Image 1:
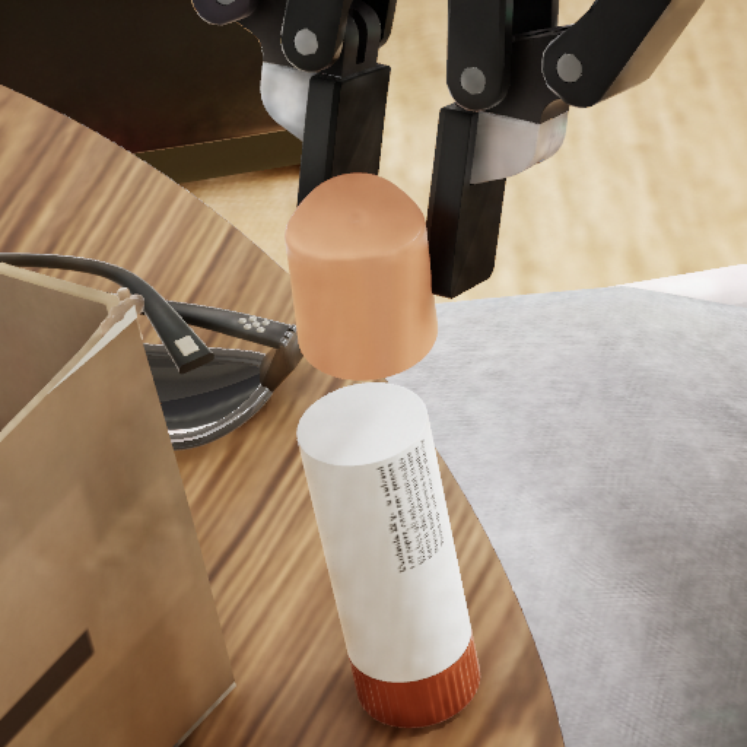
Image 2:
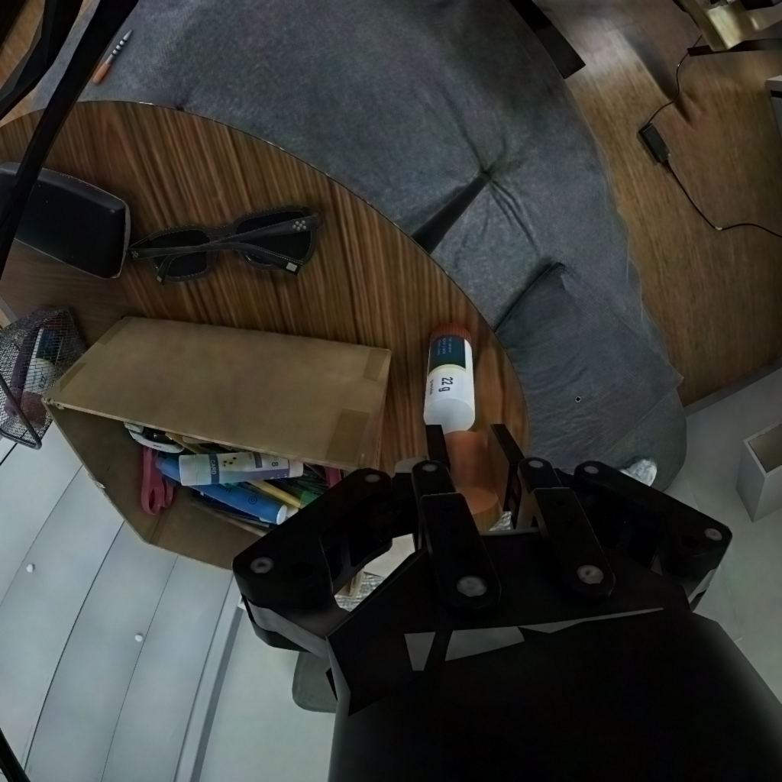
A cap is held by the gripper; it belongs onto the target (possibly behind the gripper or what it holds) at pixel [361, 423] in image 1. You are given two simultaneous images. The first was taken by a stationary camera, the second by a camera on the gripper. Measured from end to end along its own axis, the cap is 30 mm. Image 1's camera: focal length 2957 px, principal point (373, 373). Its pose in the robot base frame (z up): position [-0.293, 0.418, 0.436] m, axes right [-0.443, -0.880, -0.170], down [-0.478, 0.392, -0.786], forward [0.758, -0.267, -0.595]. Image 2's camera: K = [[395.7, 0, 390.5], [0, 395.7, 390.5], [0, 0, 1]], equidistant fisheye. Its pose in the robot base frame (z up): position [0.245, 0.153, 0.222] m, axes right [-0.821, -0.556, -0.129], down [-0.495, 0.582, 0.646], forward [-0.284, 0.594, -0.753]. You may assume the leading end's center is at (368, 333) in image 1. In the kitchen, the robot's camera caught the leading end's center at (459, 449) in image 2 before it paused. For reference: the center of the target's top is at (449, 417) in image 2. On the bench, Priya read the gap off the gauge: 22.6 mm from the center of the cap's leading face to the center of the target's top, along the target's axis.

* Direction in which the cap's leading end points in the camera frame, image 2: [0.01, -0.68, 0.73]
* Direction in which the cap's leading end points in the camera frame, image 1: [0.09, 0.74, 0.67]
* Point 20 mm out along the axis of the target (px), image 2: (448, 446)

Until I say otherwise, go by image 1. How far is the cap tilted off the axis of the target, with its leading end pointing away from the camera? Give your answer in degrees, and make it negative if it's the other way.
5.8

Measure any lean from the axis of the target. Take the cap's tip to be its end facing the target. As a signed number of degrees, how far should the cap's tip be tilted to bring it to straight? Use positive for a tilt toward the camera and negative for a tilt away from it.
+5.8°
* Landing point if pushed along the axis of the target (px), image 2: (459, 416)

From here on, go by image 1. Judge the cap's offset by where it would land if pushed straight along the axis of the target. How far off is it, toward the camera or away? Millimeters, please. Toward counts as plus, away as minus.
+1.8 mm

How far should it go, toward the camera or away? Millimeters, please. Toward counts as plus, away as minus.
-1.8 mm

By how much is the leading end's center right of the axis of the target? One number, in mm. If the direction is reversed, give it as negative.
5.1
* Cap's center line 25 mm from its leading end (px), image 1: (356, 236)

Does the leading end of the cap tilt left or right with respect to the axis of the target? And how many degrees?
Left, 3.9 deg

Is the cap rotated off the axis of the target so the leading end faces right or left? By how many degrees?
Left, 3.9 deg
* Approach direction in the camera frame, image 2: [0.13, -0.65, 0.75]
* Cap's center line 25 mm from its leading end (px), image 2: (464, 493)
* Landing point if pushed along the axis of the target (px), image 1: (387, 423)

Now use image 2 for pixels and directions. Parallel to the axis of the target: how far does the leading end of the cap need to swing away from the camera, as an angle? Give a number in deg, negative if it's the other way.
3.0

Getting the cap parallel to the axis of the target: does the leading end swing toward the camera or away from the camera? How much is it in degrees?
Away, 3.0 deg
